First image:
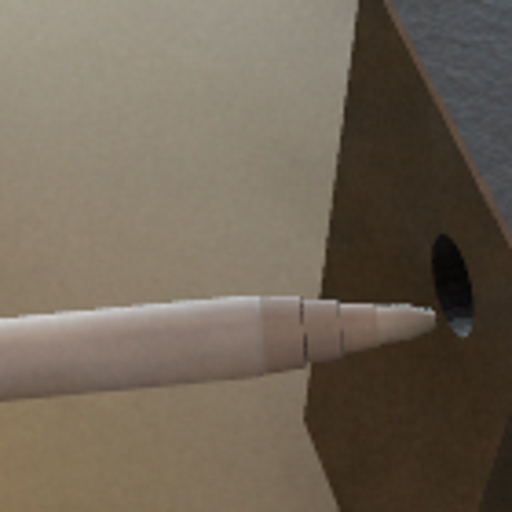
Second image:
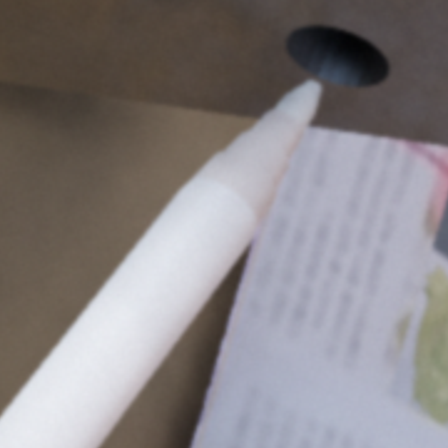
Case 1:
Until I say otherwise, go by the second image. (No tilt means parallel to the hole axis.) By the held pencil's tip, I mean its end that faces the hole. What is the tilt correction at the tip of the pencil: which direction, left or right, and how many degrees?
Left, 13°
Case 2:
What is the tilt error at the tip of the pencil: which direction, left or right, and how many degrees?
Right, 13°
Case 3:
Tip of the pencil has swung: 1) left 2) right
2
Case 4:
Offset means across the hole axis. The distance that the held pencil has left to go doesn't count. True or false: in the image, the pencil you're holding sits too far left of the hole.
True
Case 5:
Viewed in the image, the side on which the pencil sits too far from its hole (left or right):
Left
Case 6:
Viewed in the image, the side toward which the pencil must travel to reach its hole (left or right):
Right
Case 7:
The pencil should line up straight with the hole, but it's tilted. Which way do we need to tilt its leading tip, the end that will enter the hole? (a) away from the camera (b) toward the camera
b
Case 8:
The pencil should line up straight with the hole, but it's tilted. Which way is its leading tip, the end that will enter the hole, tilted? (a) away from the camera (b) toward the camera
a
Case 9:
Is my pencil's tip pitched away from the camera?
Yes.
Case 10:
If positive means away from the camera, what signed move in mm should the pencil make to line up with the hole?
-2.8 mm
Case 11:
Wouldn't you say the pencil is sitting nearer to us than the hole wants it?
No
